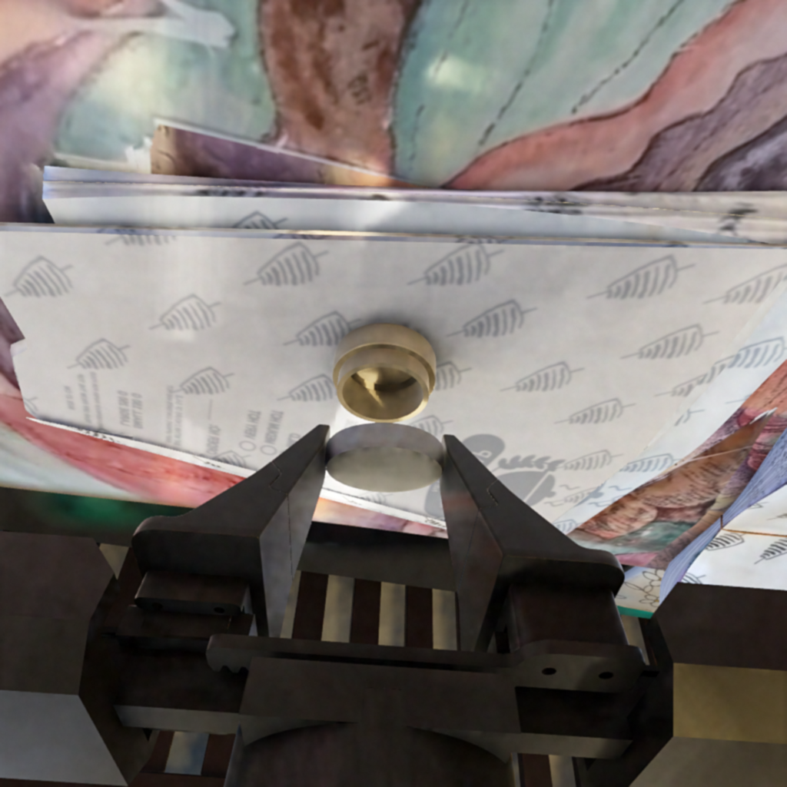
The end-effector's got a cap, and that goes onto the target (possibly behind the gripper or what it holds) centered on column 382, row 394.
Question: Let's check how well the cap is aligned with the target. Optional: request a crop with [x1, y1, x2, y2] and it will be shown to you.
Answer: [280, 350, 480, 550]
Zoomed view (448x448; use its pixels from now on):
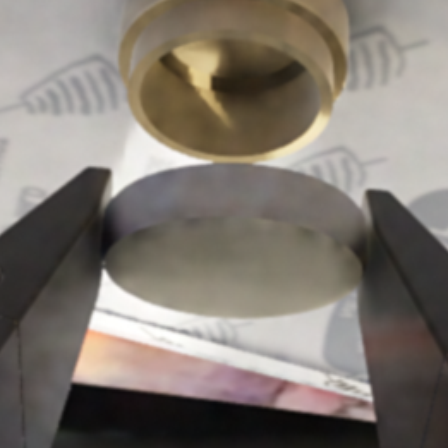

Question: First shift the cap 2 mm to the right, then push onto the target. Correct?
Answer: No. That move goes the wrong way. Swing the cap's back end 10° toward the viewer, pivoting on its leading end. Shift the cap 2 mm to the left. Then slide it straight on.
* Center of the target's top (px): (230, 101)
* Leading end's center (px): (235, 222)
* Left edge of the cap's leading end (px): (104, 216)
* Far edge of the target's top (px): (226, 164)
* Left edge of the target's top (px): (126, 95)
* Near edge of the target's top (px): (233, 29)
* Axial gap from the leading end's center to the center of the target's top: 24 mm
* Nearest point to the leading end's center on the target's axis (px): (222, 221)
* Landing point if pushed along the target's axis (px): (241, 102)
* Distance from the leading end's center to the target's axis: 2 mm
